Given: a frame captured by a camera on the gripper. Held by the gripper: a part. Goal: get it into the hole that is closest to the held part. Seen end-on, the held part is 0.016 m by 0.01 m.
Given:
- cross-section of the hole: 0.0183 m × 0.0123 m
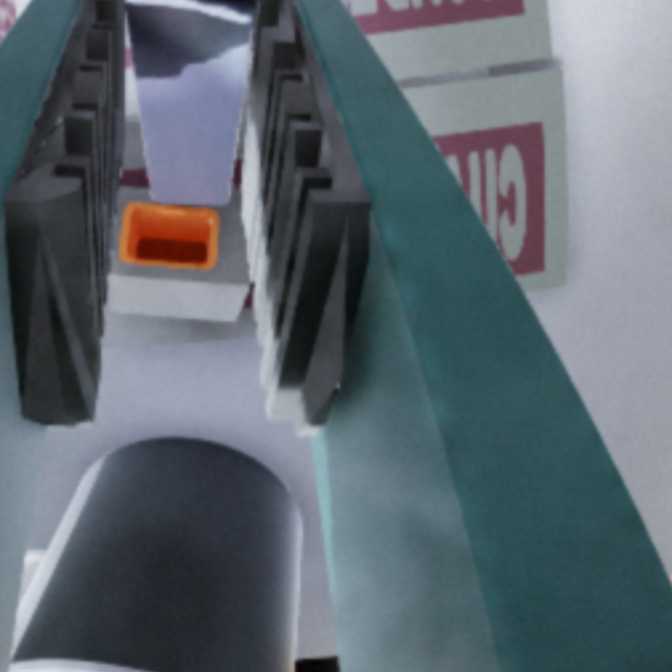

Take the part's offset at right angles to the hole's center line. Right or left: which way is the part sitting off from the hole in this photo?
right
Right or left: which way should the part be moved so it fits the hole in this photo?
left
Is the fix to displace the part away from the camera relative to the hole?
No
